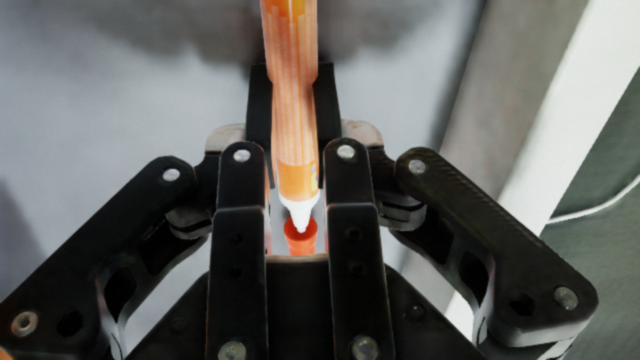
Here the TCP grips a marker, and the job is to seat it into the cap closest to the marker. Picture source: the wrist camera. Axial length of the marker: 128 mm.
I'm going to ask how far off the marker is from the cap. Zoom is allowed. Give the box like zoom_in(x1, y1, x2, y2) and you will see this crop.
zoom_in(250, 180, 350, 280)
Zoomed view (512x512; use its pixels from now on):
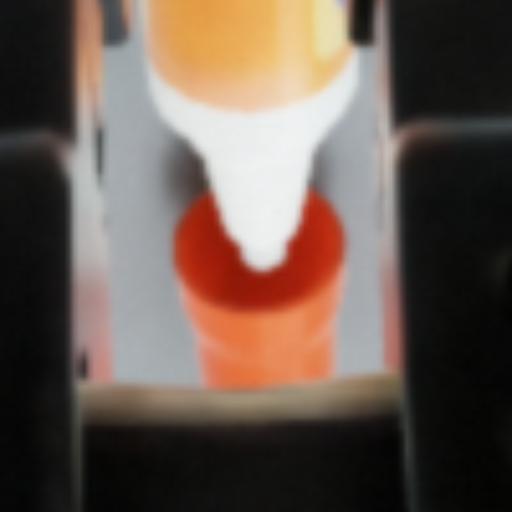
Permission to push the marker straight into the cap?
Yes. It's lined up and straight, so slide it straight in.
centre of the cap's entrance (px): (258, 243)
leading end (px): (263, 256)
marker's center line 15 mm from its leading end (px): (257, 143)
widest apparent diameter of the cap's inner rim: 154 px
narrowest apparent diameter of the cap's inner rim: 122 px
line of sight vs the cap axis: 37°
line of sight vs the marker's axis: 36°
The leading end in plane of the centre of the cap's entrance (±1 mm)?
yes
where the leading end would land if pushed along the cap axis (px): (264, 261)
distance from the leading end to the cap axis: 1.9 mm
